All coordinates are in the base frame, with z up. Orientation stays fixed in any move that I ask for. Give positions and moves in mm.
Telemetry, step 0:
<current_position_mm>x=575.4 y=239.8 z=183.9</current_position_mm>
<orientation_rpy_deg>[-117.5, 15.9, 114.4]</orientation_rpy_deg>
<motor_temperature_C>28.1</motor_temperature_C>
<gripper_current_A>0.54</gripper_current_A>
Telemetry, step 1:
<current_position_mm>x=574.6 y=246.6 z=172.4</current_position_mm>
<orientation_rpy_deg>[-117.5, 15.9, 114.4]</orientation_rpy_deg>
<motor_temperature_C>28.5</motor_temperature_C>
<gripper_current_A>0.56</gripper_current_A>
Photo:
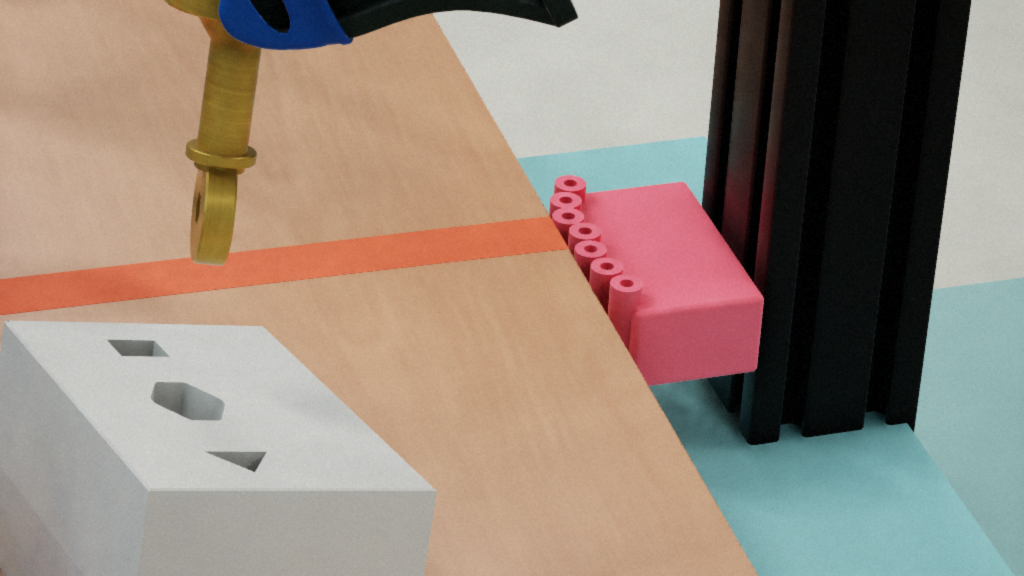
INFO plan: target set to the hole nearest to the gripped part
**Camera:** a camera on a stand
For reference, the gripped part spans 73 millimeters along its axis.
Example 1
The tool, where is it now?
x=574.6 y=246.6 z=172.4
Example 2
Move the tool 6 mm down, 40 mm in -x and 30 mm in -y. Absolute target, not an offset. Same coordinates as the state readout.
x=534.6 y=216.6 z=166.4
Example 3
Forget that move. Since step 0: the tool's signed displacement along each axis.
x=-0.8 y=6.8 z=-11.5
